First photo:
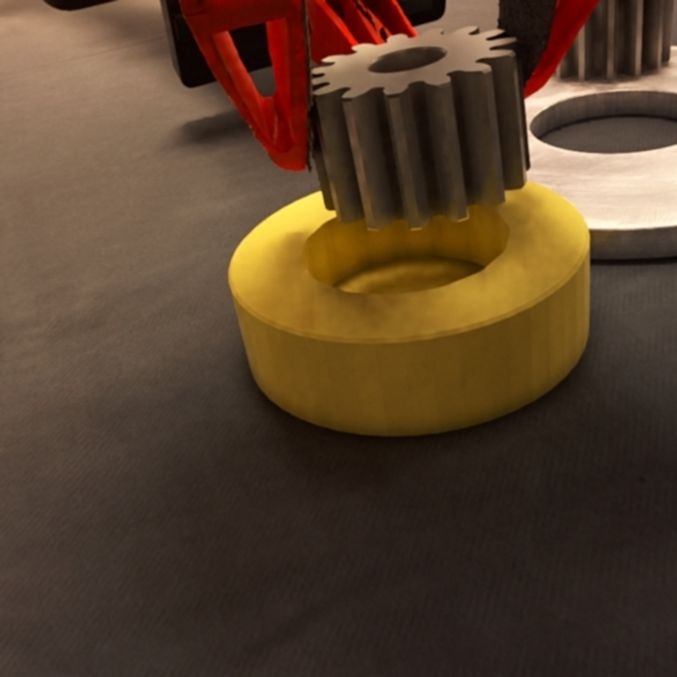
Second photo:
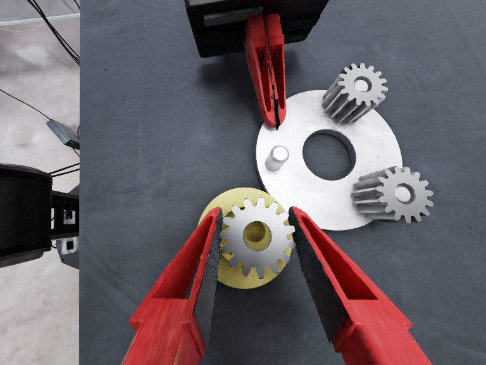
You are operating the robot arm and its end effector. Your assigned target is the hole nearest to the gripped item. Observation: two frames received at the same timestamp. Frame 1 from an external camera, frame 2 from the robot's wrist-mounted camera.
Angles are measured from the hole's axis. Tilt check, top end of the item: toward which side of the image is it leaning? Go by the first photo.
Left
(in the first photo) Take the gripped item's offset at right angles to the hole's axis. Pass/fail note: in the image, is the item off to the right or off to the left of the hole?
Off to the right
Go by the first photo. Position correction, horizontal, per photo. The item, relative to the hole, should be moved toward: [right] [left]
Left
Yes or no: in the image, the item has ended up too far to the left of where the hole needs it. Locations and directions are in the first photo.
No
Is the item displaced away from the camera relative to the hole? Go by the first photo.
Yes
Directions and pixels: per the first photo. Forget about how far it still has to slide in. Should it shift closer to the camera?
Yes
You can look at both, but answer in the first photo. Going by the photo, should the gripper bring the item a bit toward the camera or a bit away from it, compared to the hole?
A bit toward the camera, 6 mm.
